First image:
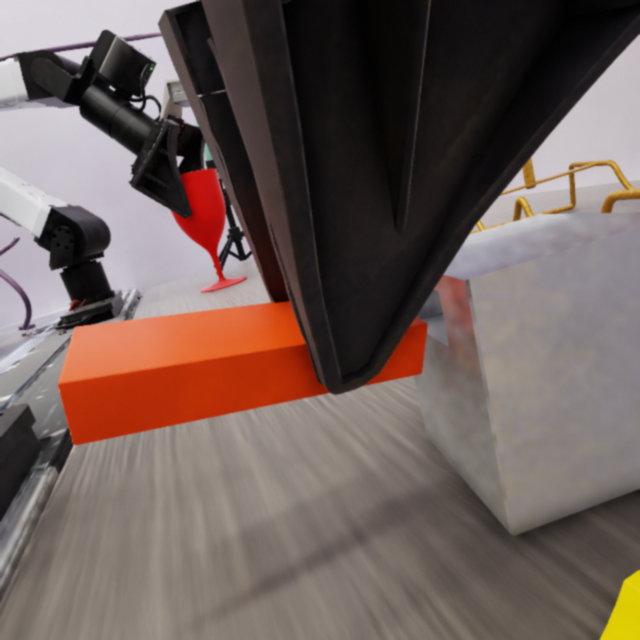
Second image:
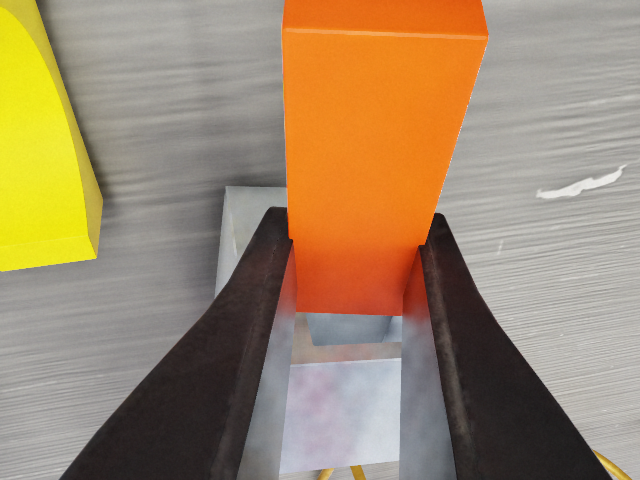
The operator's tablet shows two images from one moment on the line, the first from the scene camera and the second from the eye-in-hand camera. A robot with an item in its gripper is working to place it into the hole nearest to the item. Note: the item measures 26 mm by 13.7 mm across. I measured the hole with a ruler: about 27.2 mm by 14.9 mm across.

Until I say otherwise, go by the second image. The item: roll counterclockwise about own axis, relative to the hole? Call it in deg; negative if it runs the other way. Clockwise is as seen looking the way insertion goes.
-12
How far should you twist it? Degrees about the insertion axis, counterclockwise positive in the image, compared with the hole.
+12
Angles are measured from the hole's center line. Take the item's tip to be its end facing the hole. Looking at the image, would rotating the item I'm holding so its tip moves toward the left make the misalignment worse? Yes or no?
No
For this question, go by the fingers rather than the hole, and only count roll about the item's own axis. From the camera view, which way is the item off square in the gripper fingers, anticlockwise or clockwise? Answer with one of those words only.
anticlockwise
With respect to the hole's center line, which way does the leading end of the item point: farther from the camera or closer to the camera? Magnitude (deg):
16° farther
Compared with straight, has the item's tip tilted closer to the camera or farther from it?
Farther from the camera.
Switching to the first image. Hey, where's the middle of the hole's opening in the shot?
[422, 309]
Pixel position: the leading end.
[397, 328]
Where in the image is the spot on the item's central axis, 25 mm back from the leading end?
[308, 343]
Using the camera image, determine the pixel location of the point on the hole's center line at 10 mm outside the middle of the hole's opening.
[388, 319]
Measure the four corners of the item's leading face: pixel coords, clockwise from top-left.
[376, 288], [429, 323], [422, 374], [373, 332]
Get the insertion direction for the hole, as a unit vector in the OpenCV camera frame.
[0.95, -0.29, 0.10]
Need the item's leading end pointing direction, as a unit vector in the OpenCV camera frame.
[0.93, -0.13, 0.34]
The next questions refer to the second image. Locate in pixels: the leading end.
[346, 289]
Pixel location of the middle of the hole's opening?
[360, 319]
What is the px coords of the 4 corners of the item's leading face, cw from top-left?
[294, 263], [399, 267], [402, 317], [290, 313]
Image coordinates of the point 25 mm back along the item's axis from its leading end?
[354, 228]
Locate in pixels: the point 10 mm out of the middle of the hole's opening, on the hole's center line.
[369, 292]
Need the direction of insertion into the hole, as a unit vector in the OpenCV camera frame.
[-0.18, 0.73, 0.66]
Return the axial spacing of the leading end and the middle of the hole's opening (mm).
9.6
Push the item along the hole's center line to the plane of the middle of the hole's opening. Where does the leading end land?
[338, 315]
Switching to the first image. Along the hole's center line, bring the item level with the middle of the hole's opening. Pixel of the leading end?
[431, 318]
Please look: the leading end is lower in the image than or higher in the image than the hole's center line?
lower
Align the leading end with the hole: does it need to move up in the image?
yes
